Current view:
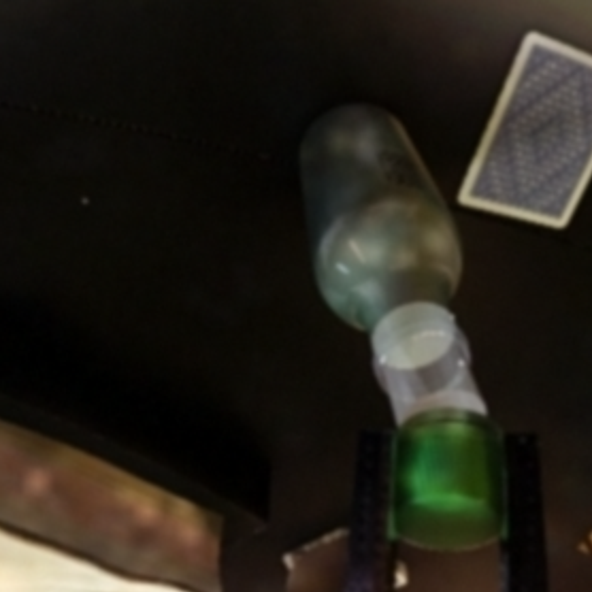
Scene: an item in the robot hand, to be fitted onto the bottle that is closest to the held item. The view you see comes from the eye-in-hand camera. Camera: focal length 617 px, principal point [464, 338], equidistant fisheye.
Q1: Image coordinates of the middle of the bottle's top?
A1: [443, 422]

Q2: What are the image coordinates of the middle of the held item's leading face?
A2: [449, 440]

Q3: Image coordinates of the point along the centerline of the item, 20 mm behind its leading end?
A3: [448, 516]

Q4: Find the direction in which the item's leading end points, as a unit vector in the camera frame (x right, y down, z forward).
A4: [0.00, -0.71, 0.70]

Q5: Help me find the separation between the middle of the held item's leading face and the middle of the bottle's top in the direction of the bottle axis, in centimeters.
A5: 0.4 cm

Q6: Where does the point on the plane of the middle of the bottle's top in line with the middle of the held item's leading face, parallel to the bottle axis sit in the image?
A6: [445, 428]

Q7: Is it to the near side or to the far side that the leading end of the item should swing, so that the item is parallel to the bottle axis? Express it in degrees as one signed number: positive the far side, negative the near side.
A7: +1.3

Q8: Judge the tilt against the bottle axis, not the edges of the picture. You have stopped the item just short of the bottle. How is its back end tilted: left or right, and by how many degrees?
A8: Left, 16.6°

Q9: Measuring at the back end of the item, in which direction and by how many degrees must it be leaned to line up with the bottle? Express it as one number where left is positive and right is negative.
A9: -16.6°

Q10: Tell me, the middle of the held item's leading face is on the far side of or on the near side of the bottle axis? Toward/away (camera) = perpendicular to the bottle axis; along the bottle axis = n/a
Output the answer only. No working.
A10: far side

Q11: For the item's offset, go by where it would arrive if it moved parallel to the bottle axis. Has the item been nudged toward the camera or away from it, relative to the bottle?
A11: Away from it

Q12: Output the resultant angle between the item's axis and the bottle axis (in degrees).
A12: 16.7°
